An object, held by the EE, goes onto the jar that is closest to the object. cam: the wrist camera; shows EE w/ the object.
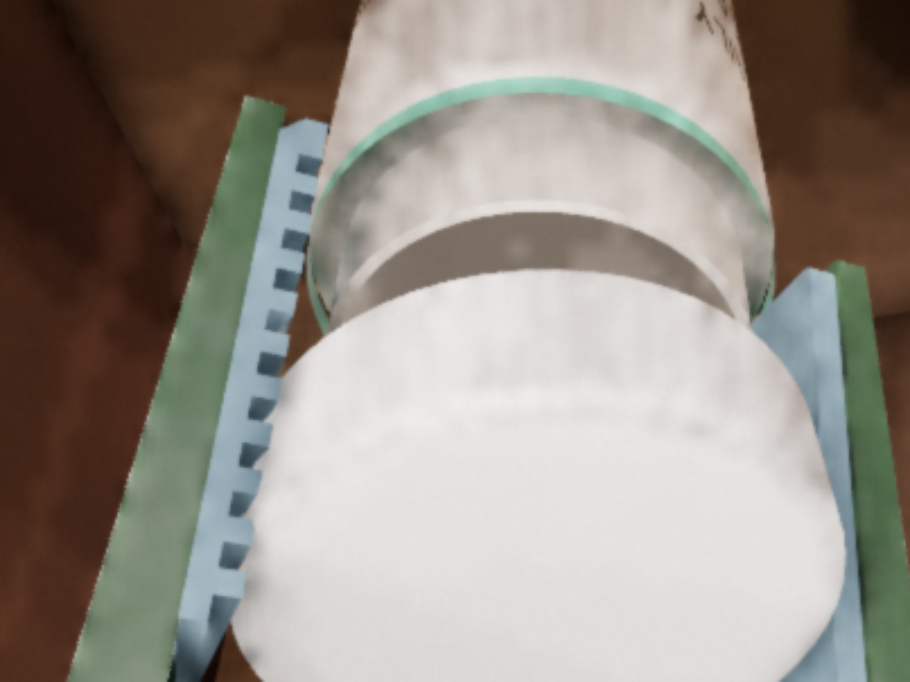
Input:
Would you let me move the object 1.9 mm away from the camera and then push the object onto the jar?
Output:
Not yet. Tilt the object's tail end 4° left, pivoting on its leading end. Then make that move, and guide it straight on.
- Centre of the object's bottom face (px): [536, 474]
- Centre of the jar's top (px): [541, 371]
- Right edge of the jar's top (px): [754, 375]
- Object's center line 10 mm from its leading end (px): [541, 563]
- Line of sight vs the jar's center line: 45°
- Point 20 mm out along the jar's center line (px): [538, 529]
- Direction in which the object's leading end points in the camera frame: [-0.11, -0.68, 0.73]
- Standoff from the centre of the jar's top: 15.3 mm
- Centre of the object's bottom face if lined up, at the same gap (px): [539, 488]
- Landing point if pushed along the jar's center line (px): [538, 357]
